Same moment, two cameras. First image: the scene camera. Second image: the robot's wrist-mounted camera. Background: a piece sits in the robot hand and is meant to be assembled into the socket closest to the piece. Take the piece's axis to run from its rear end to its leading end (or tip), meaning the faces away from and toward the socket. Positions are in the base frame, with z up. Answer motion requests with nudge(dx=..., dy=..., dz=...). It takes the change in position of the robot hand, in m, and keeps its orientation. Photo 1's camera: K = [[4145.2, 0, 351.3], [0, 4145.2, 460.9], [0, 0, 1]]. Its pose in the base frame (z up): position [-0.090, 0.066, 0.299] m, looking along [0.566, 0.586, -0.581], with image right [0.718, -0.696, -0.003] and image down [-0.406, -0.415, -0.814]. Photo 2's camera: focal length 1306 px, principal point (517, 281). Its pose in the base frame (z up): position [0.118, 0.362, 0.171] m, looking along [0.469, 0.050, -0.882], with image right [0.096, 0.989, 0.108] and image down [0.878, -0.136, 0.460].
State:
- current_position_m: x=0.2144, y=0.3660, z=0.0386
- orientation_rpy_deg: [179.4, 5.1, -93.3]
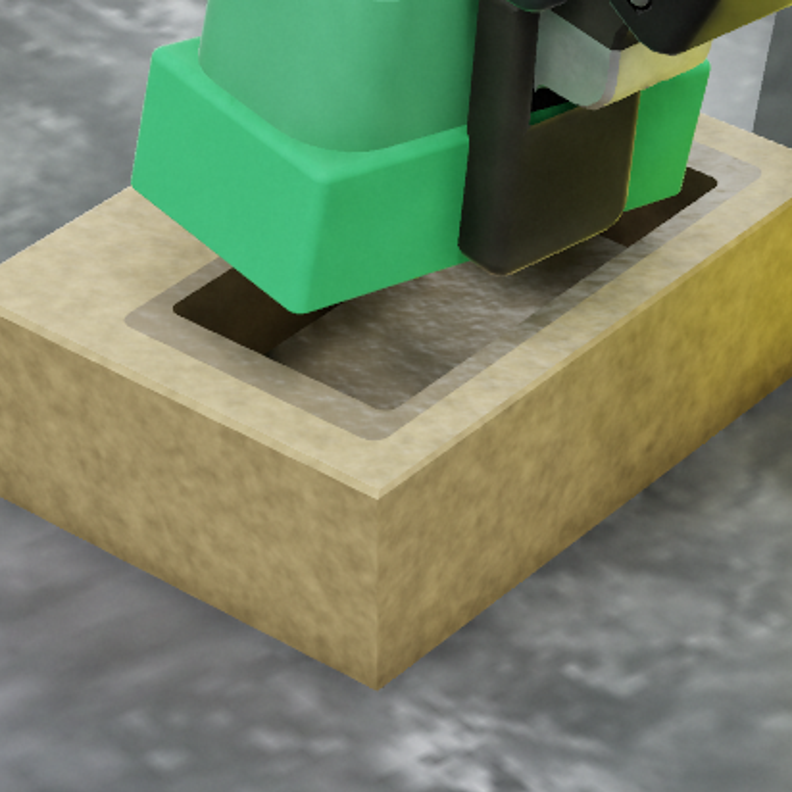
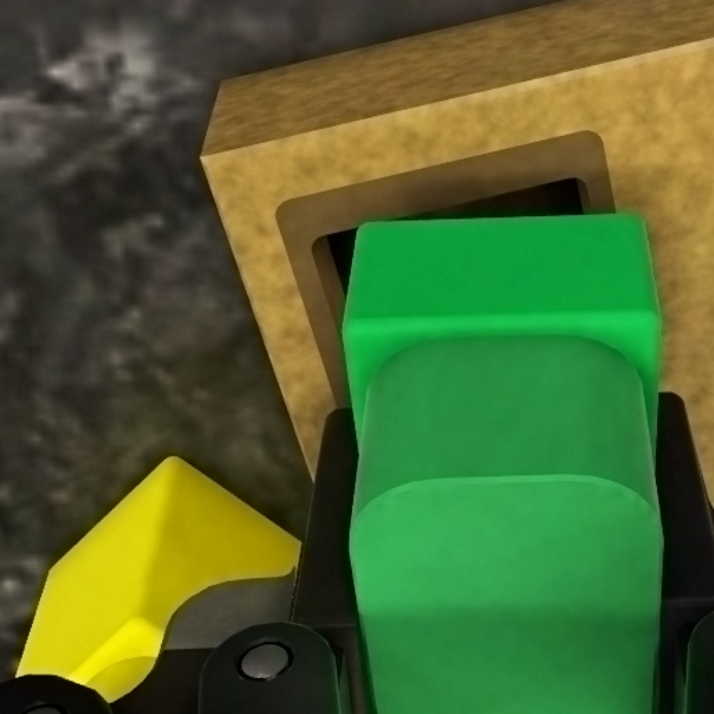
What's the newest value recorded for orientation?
[179.4, 5.1, -93.3]
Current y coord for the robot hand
0.3660
